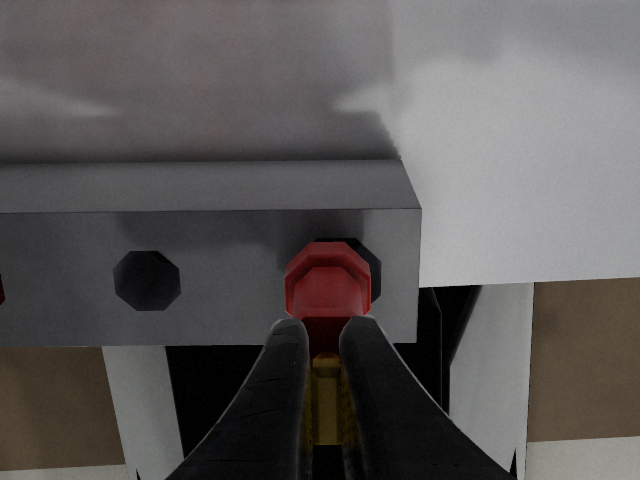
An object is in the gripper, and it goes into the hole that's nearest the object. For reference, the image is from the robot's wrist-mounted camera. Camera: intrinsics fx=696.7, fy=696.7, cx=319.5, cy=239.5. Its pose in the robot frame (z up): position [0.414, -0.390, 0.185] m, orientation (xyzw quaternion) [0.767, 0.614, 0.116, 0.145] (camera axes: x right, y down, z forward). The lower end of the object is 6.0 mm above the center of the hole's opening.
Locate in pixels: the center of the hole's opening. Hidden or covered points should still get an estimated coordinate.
(336, 279)

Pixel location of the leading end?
(327, 278)

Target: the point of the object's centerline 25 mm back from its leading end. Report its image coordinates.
(327, 327)

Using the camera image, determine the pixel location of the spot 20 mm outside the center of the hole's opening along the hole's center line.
(338, 317)

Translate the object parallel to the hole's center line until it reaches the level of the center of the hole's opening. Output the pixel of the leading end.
(327, 268)

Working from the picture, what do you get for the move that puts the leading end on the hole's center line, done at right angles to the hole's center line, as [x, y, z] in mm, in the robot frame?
[3.2, 1.6, 0.0]

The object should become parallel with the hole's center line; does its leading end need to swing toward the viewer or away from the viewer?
Toward

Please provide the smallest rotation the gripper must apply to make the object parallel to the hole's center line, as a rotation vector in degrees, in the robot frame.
[0, 2, 0]

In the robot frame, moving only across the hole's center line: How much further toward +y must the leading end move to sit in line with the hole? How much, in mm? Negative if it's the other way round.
1.6

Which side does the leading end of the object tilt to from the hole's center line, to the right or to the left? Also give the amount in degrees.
0.5° right

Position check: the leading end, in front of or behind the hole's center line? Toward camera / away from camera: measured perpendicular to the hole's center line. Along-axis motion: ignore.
In front

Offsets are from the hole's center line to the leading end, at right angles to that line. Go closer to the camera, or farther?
Farther.
